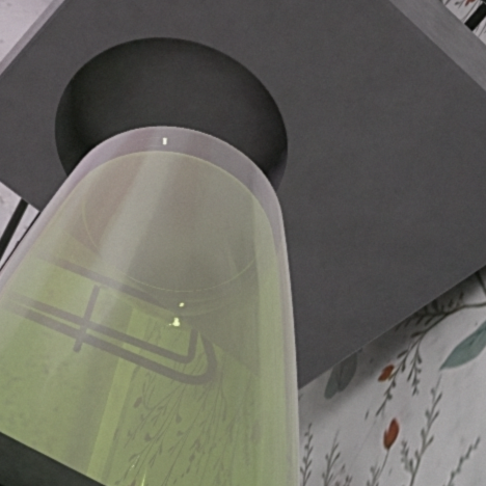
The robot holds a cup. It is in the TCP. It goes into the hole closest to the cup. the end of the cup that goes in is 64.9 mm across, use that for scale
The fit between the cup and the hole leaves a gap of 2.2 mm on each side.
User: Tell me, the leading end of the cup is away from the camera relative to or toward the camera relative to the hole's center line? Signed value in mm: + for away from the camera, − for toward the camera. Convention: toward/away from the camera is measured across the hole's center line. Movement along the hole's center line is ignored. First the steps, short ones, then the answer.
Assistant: Leading end at (173, 217), hole at (169, 145)
Gap along the axis ≈ 28.8 mm
Pushed straight in, it lands at (188, 161)
Its miss has a component of 10.2 px away from the camera
Scale that way ≈ 2.85 px/mm
Offset = 10.2 / 2.85 = 3.6 mm
=> 3.6
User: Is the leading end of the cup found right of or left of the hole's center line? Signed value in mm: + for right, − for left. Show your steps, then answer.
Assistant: Leading end at (173, 217), hole at (169, 145)
Gap along the axis ≈ 28.8 mm
Pushed straight in, it lands at (188, 161)
Its miss has a component of 22.4 px right
Scale that way ≈ 3.39 px/mm
Offset = 22.4 / 3.39 = 6.6 mm
=> 6.6
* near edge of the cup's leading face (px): (199, 128)
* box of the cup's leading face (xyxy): [67, 124, 281, 300]
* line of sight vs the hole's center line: 32°
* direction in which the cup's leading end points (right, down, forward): [0.16, -0.57, 0.81]
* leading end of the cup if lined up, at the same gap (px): (152, 200)
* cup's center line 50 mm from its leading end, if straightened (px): (139, 341)
